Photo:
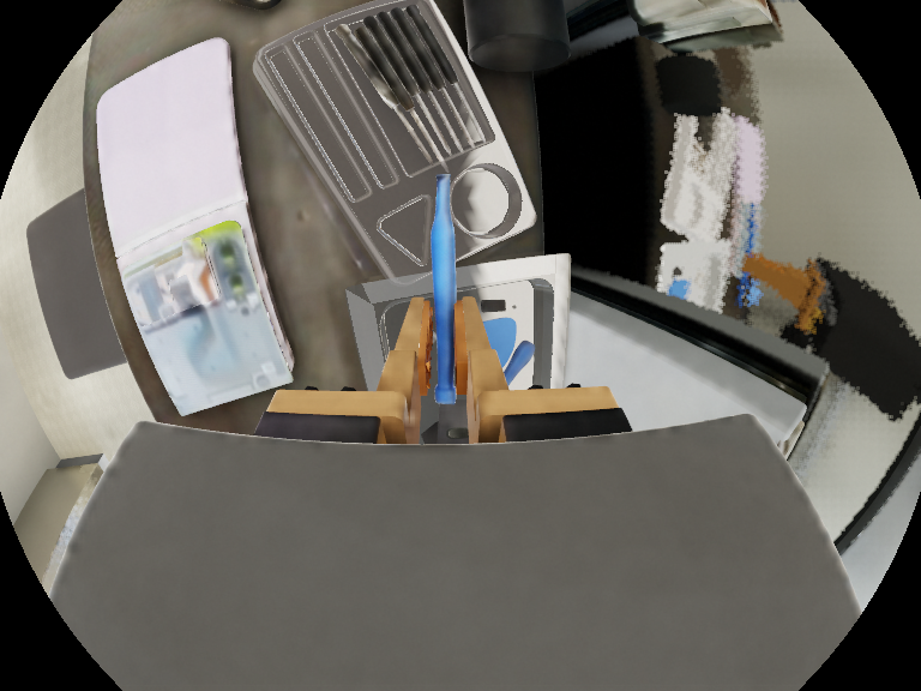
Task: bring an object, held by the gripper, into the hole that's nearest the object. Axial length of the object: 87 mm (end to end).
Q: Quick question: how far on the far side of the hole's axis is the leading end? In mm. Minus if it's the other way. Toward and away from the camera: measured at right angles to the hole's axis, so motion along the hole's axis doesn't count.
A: -0.3
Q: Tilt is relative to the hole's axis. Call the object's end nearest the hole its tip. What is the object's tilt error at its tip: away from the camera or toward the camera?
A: The tip is off by 10° toward the camera.
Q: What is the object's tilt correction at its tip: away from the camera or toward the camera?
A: The tip needs 10° away from the camera.
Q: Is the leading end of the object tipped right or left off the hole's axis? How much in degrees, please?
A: left, 1 degree
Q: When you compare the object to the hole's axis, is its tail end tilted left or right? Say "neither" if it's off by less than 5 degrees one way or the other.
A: neither
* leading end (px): (445, 404)
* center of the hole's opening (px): (458, 433)
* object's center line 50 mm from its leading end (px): (442, 284)
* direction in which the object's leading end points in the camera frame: [0.00, 0.88, 0.47]
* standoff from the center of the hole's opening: 20.4 mm
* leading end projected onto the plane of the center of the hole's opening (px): (447, 434)
